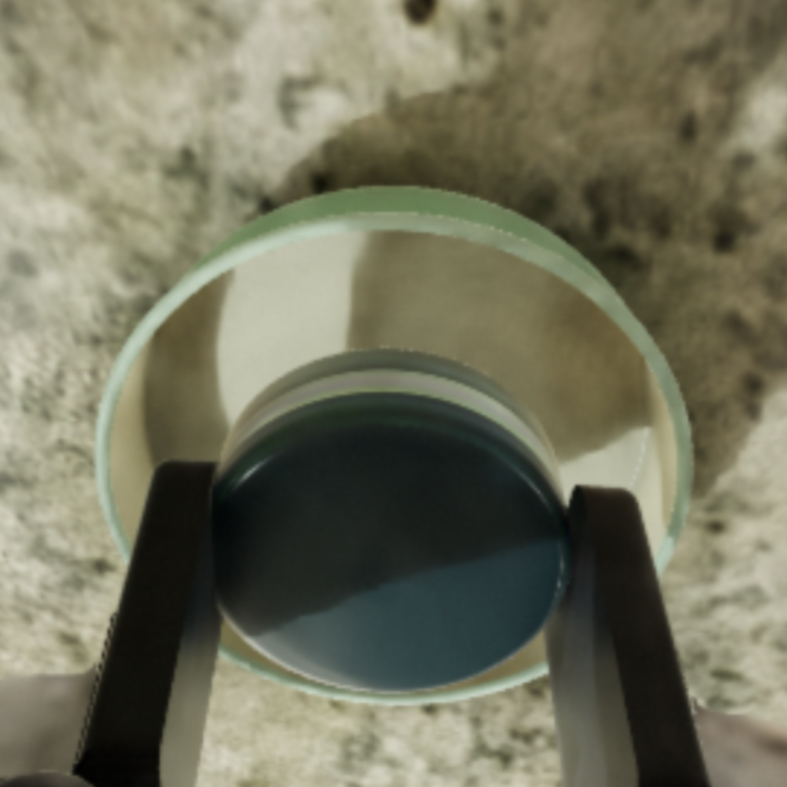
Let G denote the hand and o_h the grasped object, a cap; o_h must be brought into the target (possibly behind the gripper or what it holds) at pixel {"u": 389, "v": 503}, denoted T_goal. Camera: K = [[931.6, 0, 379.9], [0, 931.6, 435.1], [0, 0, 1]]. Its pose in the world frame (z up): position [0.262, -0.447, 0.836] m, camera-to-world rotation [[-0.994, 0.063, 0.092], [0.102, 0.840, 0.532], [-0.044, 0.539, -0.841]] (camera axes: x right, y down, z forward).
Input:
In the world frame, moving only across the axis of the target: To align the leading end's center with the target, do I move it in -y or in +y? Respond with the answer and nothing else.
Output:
+y
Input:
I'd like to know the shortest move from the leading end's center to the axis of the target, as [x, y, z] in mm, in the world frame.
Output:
[0.2, 3.5, 0.0]
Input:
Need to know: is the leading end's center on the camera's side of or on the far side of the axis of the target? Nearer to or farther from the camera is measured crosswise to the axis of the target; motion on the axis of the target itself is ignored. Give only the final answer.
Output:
Camera's side
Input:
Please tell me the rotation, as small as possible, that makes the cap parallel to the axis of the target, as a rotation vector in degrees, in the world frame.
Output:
[1, 0, 0]
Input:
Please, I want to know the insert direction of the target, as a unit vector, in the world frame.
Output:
[0.00, 0.00, -1.00]
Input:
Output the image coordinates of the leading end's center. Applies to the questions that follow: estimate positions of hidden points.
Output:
[387, 495]
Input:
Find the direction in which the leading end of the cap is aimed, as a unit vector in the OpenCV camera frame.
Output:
[0.04, -0.56, 0.83]
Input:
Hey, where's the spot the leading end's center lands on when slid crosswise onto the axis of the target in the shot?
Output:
[388, 519]
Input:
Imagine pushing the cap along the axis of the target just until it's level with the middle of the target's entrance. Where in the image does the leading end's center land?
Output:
[388, 479]
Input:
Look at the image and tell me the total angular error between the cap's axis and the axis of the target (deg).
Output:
1
